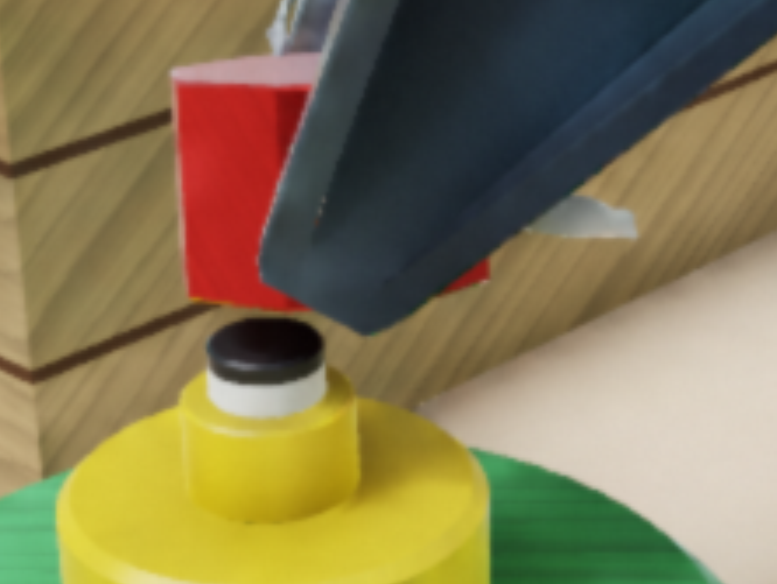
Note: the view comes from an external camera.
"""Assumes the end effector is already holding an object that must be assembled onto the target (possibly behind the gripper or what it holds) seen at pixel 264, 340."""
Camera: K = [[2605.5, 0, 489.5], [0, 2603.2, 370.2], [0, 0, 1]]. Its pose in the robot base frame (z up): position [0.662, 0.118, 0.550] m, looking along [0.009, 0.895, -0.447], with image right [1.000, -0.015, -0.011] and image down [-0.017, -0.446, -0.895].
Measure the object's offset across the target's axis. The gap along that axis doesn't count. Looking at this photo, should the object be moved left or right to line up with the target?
It should be moved left.
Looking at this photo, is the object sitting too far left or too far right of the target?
It's sitting too far right.
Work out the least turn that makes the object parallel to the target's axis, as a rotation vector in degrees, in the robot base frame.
[14, 1, 0]
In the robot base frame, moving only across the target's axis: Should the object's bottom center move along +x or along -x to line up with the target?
-x
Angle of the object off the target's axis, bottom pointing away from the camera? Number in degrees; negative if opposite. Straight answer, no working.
-14
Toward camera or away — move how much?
1.7 mm toward the camera.
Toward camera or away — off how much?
1.7 mm away from the camera.
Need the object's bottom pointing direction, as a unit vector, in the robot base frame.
[0.02, -0.24, -0.97]
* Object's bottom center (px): (333, 284)
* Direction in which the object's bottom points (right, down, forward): [0.03, 0.97, 0.22]
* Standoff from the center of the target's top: 3.1 mm
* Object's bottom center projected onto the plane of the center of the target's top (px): (335, 326)
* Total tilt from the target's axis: 14 deg
